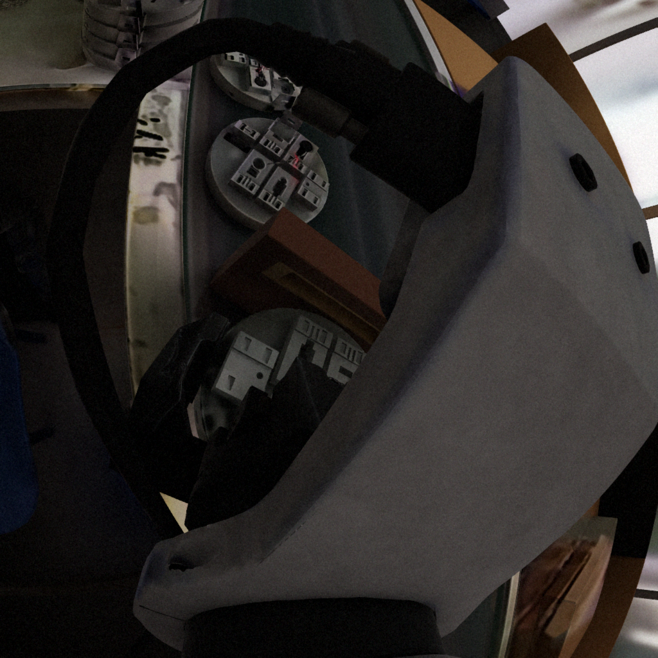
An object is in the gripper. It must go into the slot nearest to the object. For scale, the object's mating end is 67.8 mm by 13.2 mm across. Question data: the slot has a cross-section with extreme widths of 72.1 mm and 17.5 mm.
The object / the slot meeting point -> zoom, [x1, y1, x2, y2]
[230, 190, 470, 430]
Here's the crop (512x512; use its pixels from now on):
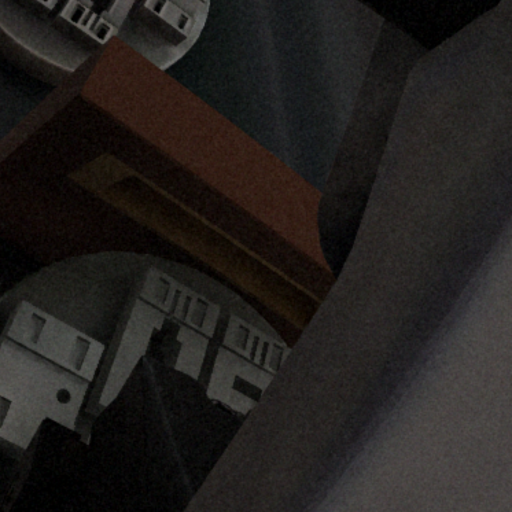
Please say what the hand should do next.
Swing the object's back end 4° left and 14° away from the camera, pivoting on its leading end. Twist it 7° clockwise, as seen from its back end. Move the object 2.1 mm right and 14.8 mm towards the camera. Then push it straight in.
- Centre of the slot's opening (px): x=227, y=258
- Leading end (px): x=206, y=290
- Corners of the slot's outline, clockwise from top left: x=97, y=191, x=131, y=173, x=345, y=320, x=302, y=326
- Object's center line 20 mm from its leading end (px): x=187, y=350
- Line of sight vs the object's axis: 55°
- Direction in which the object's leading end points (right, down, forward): [0.24, -0.79, 0.57]
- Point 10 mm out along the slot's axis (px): x=214, y=292
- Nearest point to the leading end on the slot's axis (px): x=221, y=273
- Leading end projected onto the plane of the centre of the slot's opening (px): x=211, y=276
